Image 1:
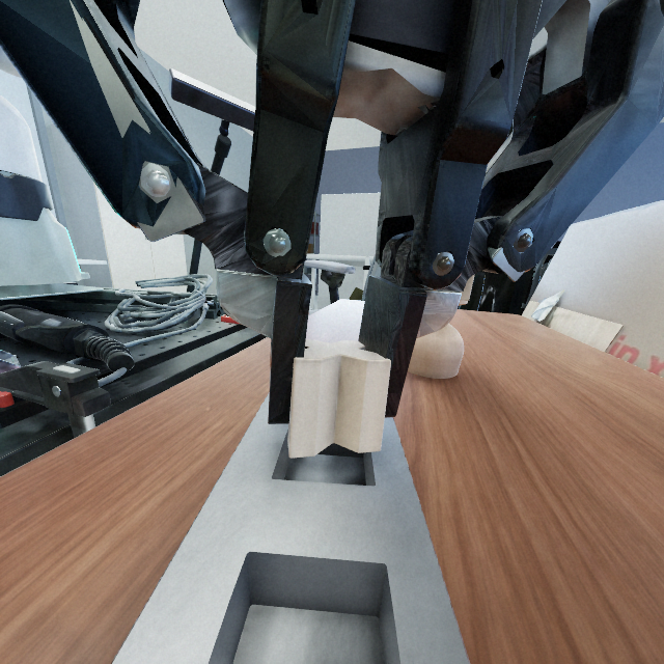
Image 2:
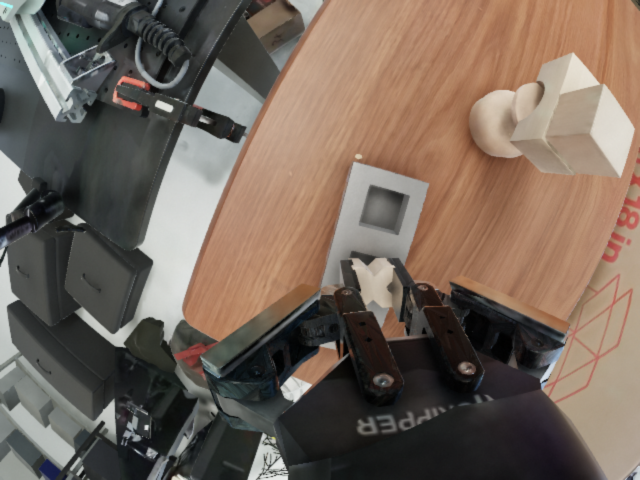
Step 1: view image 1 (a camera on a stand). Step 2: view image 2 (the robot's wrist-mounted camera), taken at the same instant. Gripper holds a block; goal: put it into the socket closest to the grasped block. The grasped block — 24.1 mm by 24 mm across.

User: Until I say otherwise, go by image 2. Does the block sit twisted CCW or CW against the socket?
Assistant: It sits twisted 14.6° CCW.
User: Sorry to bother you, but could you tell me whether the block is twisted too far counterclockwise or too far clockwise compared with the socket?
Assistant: Counterclockwise
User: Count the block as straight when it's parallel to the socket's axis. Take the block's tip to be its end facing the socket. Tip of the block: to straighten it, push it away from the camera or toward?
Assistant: Toward
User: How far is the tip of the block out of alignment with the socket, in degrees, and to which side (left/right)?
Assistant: 4.7 degrees, left
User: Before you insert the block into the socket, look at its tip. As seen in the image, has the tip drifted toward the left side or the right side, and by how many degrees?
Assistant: The left side, 4.7 degrees
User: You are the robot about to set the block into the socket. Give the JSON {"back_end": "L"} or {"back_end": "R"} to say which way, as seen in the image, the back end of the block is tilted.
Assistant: {"back_end": "R"}
